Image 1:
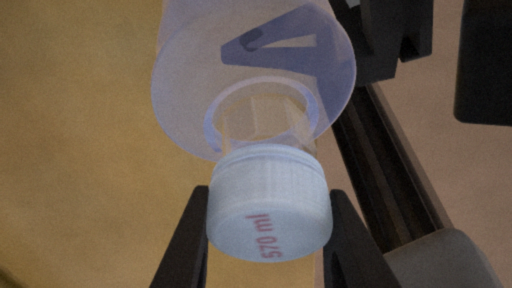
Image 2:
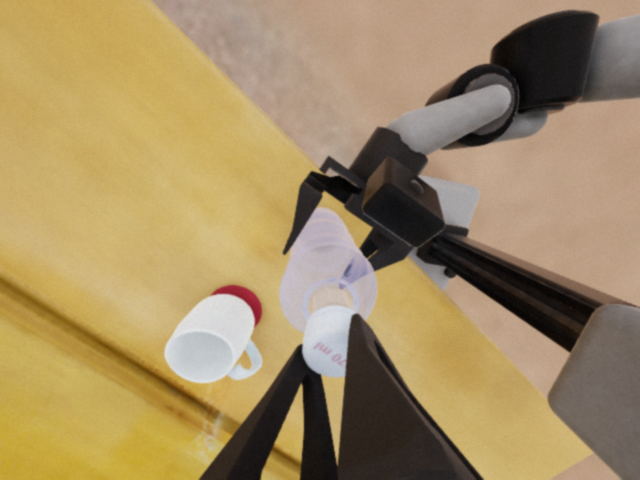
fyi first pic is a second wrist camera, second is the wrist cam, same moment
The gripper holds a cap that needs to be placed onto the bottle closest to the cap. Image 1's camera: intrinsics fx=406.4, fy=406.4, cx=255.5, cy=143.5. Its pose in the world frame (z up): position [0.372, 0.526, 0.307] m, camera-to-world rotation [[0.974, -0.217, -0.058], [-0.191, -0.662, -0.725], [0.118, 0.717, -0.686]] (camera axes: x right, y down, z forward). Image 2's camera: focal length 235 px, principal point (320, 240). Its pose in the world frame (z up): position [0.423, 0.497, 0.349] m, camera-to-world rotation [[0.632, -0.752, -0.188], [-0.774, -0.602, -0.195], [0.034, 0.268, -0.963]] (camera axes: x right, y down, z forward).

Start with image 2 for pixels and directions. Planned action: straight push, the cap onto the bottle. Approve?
Not yet. Swing the cap's rear end 4.5° to the right and 6.1° nearer to the camera, pivoting on its leading end. Shift the cap 2.4 mm nearer to the camera. Then guide it straight on.
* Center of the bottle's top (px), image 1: (269, 164)
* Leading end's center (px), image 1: (267, 178)
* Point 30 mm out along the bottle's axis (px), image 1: (287, 258)
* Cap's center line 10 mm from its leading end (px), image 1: (268, 209)
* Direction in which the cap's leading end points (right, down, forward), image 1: [0.00, -0.76, 0.65]
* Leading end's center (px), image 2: (334, 328)
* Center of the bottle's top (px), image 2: (333, 320)
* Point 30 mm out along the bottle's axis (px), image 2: (339, 360)
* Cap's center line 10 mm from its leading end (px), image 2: (335, 342)
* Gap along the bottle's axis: 3.6 mm
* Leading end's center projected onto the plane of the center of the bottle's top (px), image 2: (334, 324)
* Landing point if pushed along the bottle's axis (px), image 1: (266, 169)
